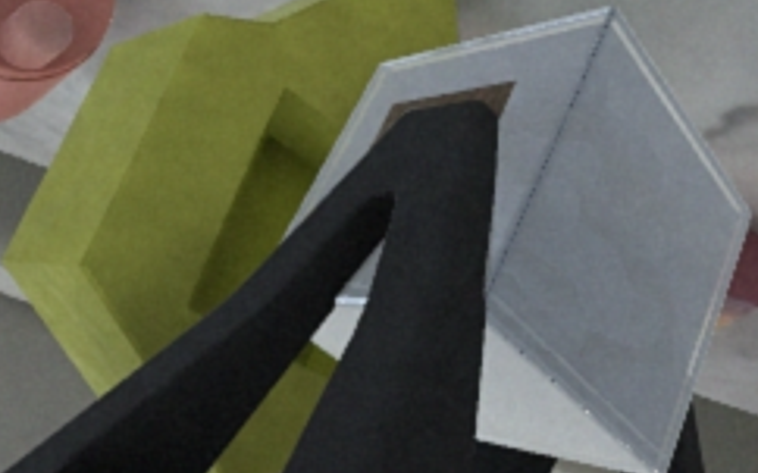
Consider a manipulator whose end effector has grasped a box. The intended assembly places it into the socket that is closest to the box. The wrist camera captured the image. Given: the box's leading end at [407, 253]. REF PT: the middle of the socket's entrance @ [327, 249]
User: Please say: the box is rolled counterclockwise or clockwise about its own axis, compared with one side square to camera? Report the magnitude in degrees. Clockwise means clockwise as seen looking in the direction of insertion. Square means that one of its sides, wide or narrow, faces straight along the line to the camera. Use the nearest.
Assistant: 33° clockwise
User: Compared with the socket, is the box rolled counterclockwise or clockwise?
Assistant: Clockwise
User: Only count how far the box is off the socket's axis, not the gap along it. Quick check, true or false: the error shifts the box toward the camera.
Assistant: True
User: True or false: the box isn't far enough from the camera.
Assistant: True
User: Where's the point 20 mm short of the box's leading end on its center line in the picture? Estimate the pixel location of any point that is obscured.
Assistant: [501, 253]
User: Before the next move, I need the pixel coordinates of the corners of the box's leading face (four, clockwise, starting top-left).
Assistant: [379, 60], [527, 220], [434, 431], [246, 296]
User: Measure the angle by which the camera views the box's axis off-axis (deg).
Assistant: 42
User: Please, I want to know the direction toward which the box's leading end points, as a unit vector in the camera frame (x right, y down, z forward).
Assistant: [-0.68, -0.03, 0.73]
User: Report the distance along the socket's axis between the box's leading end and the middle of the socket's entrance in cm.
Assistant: 3.05 cm
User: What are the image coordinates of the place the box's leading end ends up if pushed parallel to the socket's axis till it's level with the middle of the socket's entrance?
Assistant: [296, 250]
